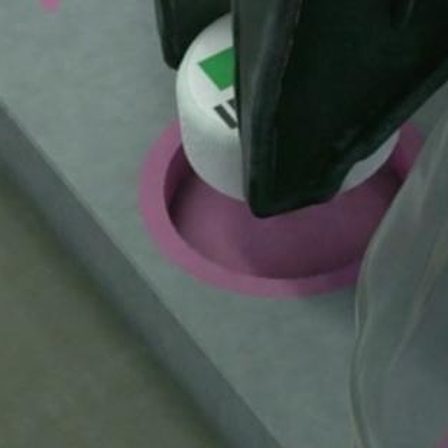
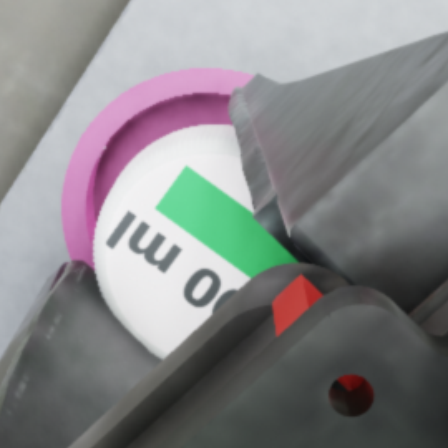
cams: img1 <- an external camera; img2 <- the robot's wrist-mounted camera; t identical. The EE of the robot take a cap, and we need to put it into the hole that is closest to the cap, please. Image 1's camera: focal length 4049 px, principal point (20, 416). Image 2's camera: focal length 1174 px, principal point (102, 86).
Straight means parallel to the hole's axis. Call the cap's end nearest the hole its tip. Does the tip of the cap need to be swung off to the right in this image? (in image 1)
No.
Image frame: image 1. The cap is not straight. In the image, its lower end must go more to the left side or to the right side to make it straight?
left
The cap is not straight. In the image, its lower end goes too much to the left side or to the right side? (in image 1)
right
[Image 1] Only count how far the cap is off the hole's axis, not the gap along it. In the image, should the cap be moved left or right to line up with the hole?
Left
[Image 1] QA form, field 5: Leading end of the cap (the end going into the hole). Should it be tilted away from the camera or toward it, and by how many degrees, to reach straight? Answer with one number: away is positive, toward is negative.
1.5°
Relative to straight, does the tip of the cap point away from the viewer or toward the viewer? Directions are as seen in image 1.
toward
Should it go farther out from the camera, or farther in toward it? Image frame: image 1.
Farther in toward the camera, 1.7 mm.
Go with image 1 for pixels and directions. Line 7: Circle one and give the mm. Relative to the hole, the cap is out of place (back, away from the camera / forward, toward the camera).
Back, away from the camera, 1.7 mm
